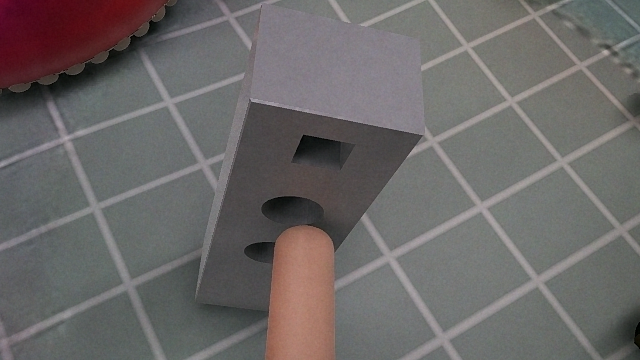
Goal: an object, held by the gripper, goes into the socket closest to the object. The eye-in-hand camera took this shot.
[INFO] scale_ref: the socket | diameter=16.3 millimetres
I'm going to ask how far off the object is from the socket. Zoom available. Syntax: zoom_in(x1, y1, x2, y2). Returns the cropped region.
zoom_in(130, 110, 380, 360)
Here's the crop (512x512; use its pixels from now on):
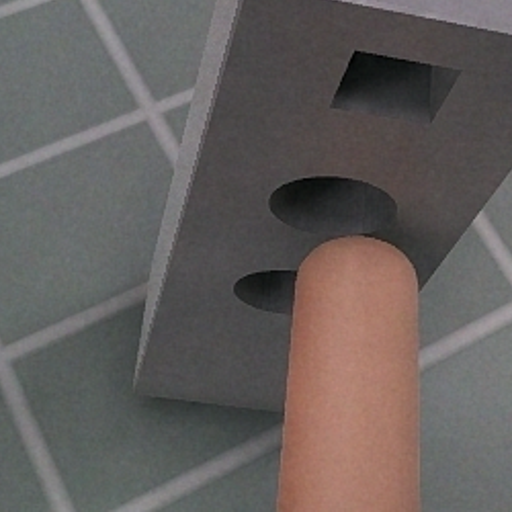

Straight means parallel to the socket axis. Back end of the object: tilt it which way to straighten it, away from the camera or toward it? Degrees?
Away from the camera, 17°

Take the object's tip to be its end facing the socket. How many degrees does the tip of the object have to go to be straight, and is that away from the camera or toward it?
17°, toward the camera

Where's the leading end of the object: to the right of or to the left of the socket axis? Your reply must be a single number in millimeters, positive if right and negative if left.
3.6

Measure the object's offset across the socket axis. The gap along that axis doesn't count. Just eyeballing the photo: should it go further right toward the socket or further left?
It should go further left.

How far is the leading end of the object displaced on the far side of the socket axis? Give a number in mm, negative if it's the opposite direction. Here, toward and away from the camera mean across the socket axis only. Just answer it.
7.9

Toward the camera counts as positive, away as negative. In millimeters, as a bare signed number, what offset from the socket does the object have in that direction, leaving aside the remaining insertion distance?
-7.9
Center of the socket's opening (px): (333, 207)
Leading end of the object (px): (357, 264)
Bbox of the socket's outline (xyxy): [269, 176, 397, 236]
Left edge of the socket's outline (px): (268, 203)
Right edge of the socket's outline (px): (397, 211)
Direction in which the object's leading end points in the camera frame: [0.01, -0.67, 0.74]
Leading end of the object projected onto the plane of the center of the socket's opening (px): (359, 236)
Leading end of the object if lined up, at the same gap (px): (331, 236)
